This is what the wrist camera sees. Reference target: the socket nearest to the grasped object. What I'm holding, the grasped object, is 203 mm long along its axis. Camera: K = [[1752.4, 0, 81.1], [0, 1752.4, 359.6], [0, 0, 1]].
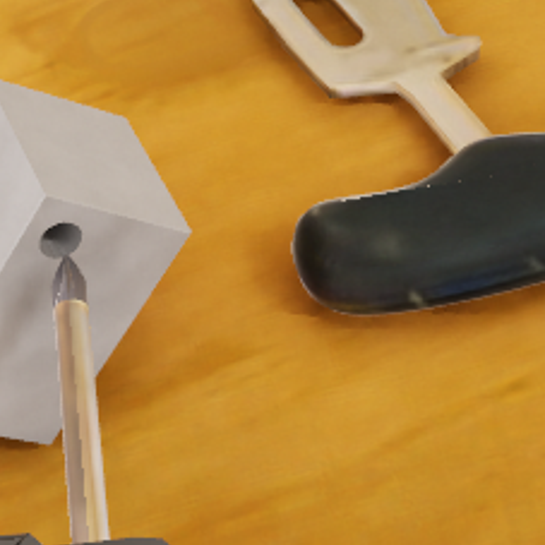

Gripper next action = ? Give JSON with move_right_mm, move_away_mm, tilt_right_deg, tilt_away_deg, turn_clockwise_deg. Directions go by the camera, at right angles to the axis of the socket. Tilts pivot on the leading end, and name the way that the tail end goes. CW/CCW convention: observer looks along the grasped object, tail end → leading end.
{"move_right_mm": 0.3, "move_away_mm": -0.1, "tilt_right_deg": 16, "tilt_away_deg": -4, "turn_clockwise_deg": 0}
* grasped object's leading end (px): (66, 256)
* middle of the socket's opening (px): (60, 240)
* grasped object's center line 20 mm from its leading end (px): (75, 367)
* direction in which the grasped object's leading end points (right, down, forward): [-0.07, -0.80, 0.59]
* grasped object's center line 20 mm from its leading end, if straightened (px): (111, 347)
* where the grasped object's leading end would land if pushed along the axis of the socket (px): (59, 241)
